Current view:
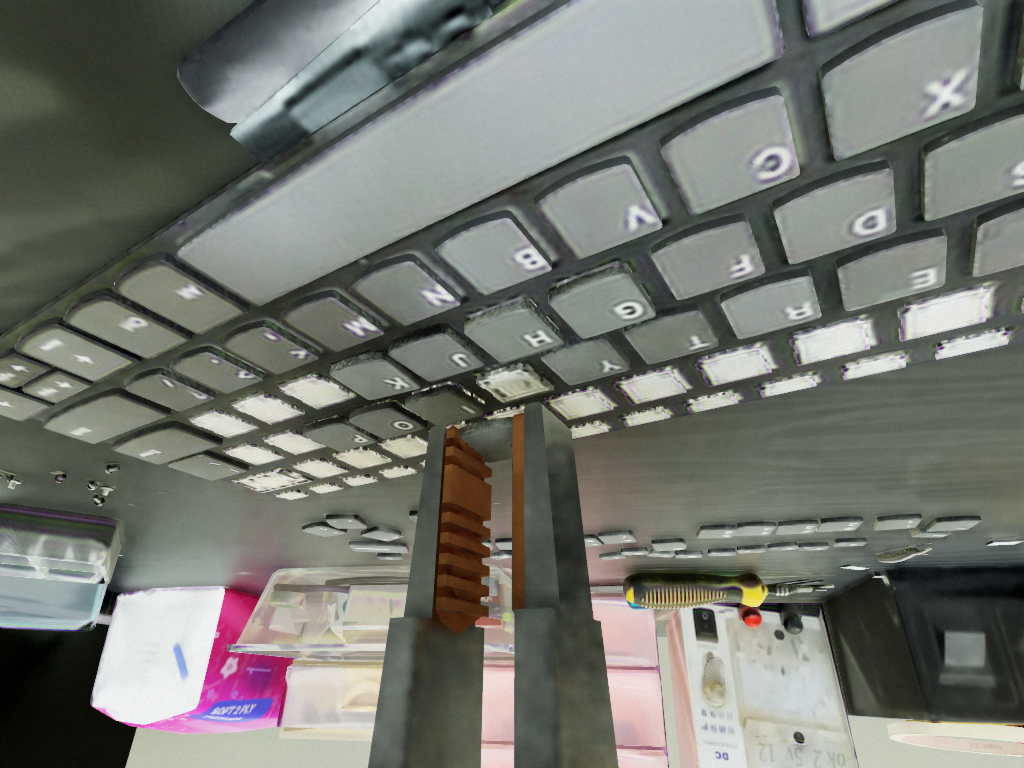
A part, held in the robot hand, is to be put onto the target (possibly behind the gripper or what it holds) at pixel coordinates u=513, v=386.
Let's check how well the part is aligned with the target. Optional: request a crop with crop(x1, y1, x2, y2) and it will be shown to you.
crop(410, 330, 570, 490)
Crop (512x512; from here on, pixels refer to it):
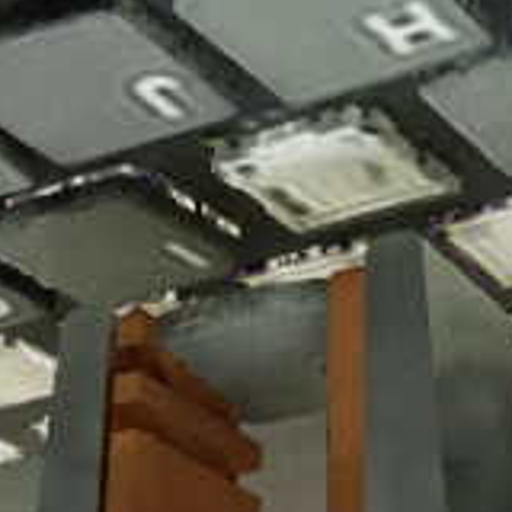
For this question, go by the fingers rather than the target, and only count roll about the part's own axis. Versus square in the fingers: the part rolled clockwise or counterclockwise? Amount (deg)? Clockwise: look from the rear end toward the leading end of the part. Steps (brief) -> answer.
Across its leading end, its midline runs from (199, 358) to (395, 319)
Square in the fingers, that would run from (200, 359) to (394, 318)
So it's rolled about 1° clockwise
So: 1° clockwise
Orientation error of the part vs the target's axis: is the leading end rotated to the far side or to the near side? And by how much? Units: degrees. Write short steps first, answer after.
If it were straight, the part would be seen about 66° from end-on
It's seen about 63° from end-on
Its rear end leans 66 - 63 = 3° to the near side, so its leading end points to the far side
So: 3° to the far side
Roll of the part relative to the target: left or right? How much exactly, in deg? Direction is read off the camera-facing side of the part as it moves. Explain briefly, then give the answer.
Across its leading end, its midline runs from (199, 358) to (395, 319)
Matched to the target, that would run from (204, 362) to (390, 315)
So it's rolled about 5° right
So: 5° right
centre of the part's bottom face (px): (294, 339)
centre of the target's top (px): (332, 179)
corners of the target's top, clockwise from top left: (201, 164), (366, 114), (460, 194), (302, 237)
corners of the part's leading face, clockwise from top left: (141, 310), (343, 267), (441, 366), (251, 402)
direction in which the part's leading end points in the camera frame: [0.04, -0.84, 0.54]
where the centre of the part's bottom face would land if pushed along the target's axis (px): (299, 176)
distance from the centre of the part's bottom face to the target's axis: 2.4 mm
